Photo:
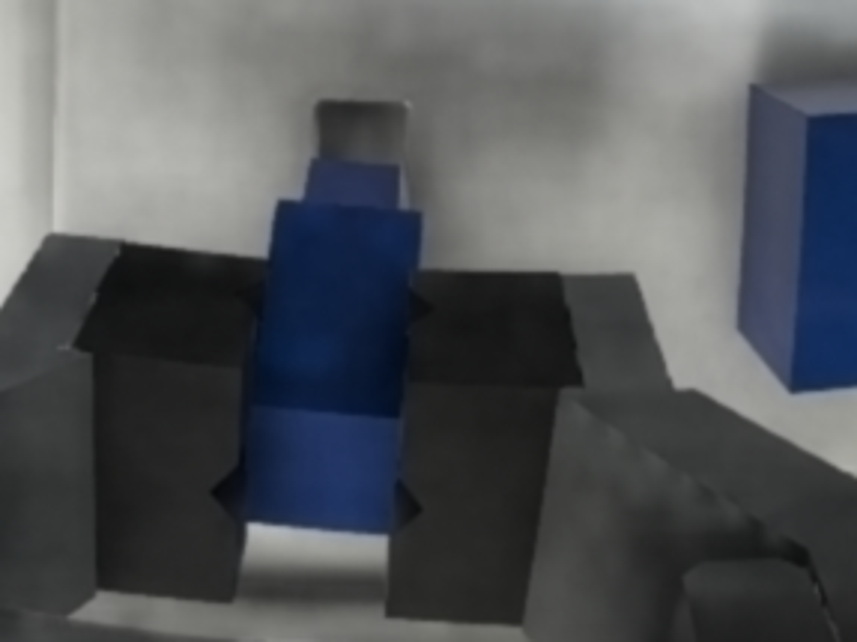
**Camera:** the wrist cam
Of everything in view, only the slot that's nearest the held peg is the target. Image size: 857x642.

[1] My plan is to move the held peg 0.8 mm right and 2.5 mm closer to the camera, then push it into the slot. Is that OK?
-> Not yet. Swing the held peg's rear end 15 degrees closer to the camera, pivoting on its leading end. Turn it 4 degrees counterclockwise, as seen from its rear end. Then make that move, and push it straight in.
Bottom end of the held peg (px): (347, 266)
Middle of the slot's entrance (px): (359, 219)
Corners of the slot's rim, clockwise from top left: (313, 99), (410, 101), (404, 332), (310, 331)
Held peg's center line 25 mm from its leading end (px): (321, 471)
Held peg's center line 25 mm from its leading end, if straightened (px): (338, 382)
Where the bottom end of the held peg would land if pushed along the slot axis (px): (348, 247)
